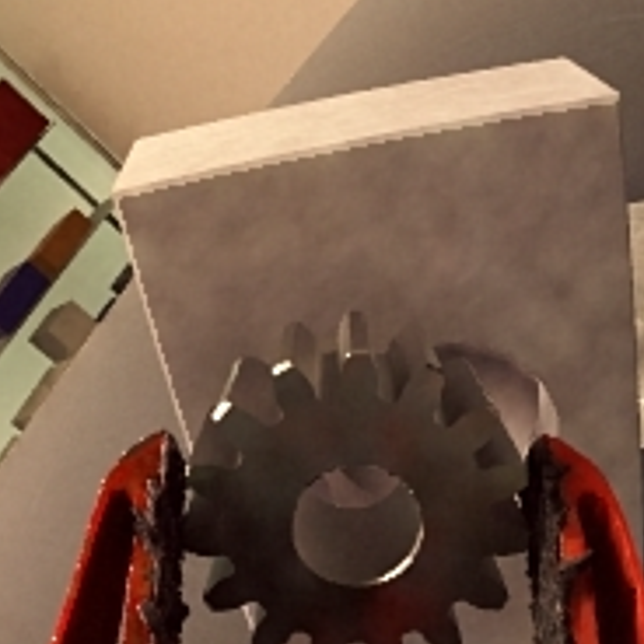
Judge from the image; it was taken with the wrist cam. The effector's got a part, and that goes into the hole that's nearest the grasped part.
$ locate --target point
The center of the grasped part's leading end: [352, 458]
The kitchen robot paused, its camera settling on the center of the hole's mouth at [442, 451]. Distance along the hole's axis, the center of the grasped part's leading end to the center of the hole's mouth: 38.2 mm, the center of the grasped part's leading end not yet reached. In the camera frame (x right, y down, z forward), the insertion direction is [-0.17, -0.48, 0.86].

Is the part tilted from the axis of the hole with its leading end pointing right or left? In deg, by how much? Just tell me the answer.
right, 0.3°
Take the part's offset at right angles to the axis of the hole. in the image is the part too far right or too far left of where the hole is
too far left
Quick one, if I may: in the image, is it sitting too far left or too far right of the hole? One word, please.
left
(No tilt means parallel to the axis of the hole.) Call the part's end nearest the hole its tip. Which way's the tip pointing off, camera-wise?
Away from the camera.
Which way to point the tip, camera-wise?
Toward the camera.
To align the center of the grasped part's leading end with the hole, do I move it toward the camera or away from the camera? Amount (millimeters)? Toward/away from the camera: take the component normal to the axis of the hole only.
away, 28.2 mm
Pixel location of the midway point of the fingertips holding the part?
[358, 465]
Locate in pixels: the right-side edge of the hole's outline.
[558, 423]
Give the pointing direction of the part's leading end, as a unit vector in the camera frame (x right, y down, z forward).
[-0.11, -0.26, 0.96]
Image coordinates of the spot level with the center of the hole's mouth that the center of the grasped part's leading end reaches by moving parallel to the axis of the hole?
[334, 339]
